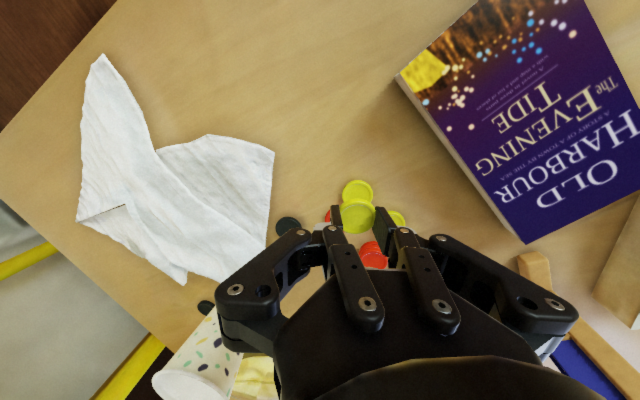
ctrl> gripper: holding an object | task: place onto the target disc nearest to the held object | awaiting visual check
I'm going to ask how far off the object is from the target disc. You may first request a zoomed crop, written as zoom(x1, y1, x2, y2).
zoom(290, 150, 410, 270)
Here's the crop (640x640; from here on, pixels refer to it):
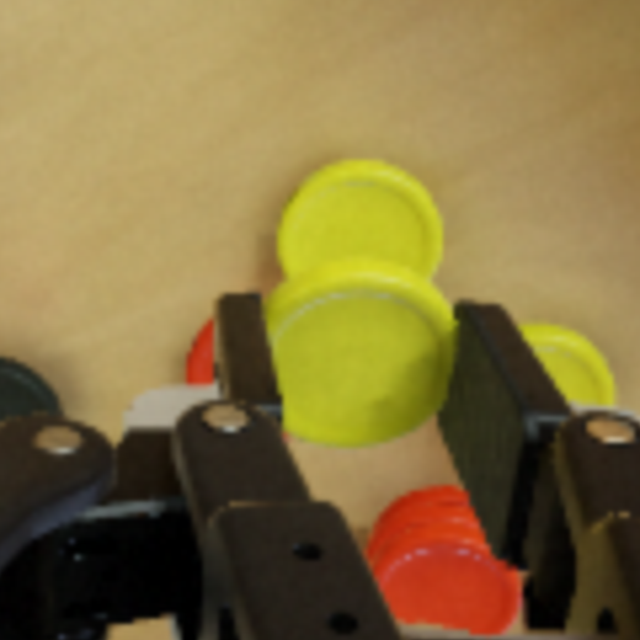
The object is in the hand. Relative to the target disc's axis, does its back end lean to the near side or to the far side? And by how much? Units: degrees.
Far side, 6°
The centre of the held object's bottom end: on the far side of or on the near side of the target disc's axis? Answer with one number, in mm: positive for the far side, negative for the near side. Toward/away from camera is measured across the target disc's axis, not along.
-5.8
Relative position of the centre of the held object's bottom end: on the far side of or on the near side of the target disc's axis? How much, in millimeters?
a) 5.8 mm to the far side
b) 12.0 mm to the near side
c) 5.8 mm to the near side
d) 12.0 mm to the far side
c
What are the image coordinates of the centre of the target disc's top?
(359, 245)
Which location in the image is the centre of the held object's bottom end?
(349, 346)
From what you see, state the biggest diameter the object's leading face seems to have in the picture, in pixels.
212 px
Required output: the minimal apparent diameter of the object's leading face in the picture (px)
171 px
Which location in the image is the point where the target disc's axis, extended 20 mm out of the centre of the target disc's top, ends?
(360, 291)
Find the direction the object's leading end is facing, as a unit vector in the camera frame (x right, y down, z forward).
[0.02, -0.51, 0.86]
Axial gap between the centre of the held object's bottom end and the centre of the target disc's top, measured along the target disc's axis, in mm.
Unclear at this size: roughly 36 to 59 mm. A closer look would help.
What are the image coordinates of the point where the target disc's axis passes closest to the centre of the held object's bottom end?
(362, 379)
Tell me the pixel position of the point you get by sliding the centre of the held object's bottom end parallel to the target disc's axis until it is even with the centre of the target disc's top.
(348, 218)
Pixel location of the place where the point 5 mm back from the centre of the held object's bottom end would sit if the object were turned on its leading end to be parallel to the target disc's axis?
(350, 362)
